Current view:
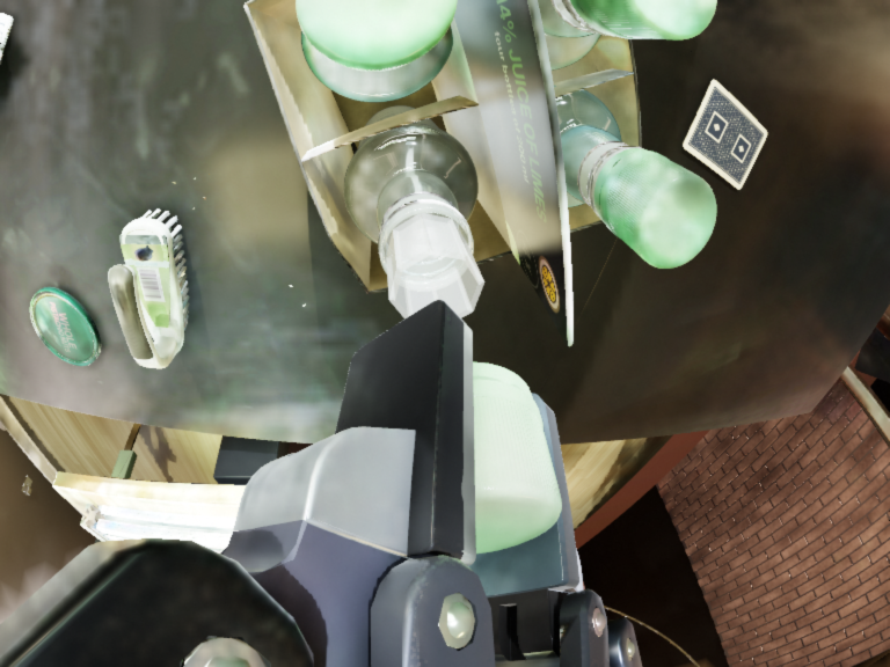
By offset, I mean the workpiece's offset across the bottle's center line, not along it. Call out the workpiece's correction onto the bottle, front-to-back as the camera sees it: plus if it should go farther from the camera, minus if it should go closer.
-8.8 mm
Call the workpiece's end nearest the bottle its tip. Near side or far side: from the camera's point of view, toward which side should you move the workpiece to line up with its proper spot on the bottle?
Near side
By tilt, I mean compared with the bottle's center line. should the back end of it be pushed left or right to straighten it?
right
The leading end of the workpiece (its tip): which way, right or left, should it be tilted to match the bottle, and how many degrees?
Left, 5°
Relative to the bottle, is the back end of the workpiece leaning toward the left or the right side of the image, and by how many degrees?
Toward the left side, 5 degrees
